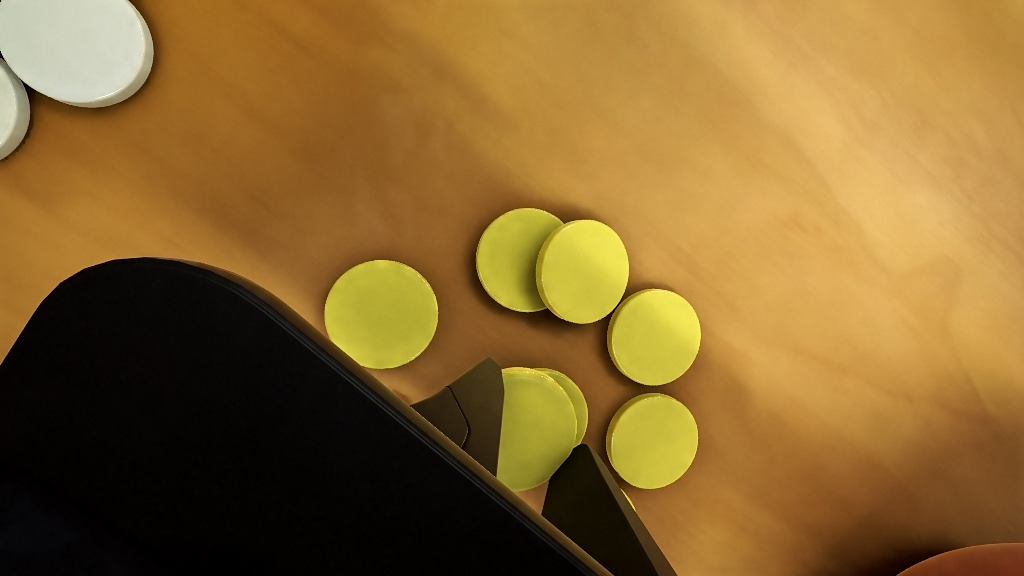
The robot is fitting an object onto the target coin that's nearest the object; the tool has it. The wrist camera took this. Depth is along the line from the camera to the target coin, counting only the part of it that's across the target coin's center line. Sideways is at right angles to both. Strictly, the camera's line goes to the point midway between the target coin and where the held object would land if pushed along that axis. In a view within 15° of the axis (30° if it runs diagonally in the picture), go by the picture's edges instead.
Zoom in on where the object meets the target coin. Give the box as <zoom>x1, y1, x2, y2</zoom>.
<zoom>320, 270, 590, 540</zoom>
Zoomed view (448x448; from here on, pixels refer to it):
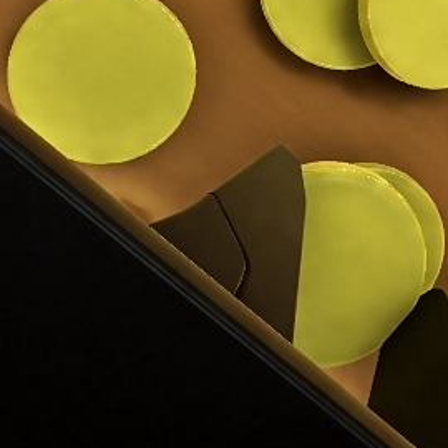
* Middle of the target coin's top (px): (366, 250)
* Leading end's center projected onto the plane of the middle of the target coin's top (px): (305, 219)
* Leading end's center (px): (323, 258)

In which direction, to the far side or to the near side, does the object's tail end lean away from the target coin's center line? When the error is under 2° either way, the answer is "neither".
neither

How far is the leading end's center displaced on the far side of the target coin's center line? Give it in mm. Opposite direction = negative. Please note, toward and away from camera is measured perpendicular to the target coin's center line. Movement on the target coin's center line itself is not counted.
-10

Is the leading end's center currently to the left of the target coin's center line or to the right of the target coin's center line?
Left
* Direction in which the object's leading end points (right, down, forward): [-0.18, -0.06, 0.98]
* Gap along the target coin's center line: 17 mm
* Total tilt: 0°
